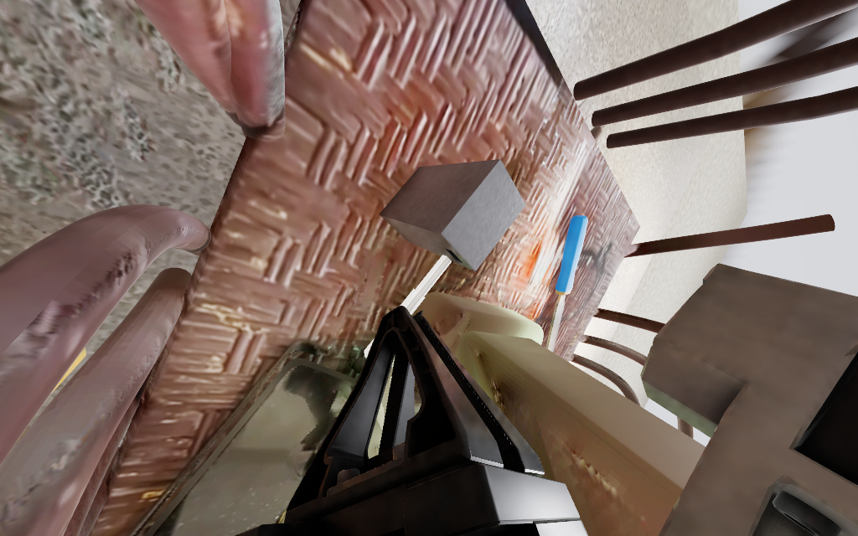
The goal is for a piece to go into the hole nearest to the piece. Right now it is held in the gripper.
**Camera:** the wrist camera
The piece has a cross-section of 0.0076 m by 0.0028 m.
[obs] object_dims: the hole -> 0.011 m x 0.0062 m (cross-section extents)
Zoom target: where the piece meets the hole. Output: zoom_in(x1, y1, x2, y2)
zoom_in(390, 220, 490, 320)
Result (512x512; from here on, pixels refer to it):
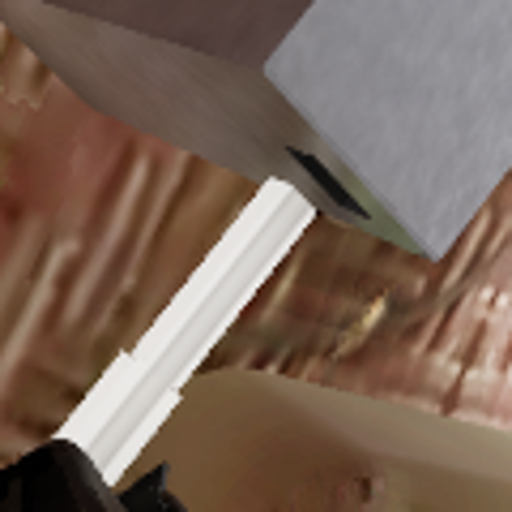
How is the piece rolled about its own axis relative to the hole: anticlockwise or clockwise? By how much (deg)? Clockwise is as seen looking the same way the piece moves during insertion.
Unclear from this view: probably between 16 degrees clockwise and 12 degrees anticlockwise. A closer look or another angle would help.
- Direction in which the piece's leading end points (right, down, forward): [0.62, -0.78, 0.10]
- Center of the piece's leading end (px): (295,193)
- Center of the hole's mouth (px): (328,182)
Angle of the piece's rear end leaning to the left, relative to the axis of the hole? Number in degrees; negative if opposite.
0
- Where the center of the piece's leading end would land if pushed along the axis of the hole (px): (305,179)
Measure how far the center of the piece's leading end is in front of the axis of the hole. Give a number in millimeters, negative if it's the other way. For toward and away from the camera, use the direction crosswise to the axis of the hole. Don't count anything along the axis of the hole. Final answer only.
-5.7
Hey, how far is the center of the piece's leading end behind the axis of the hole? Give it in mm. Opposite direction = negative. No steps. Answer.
5.7
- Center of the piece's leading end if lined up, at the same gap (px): (317,197)
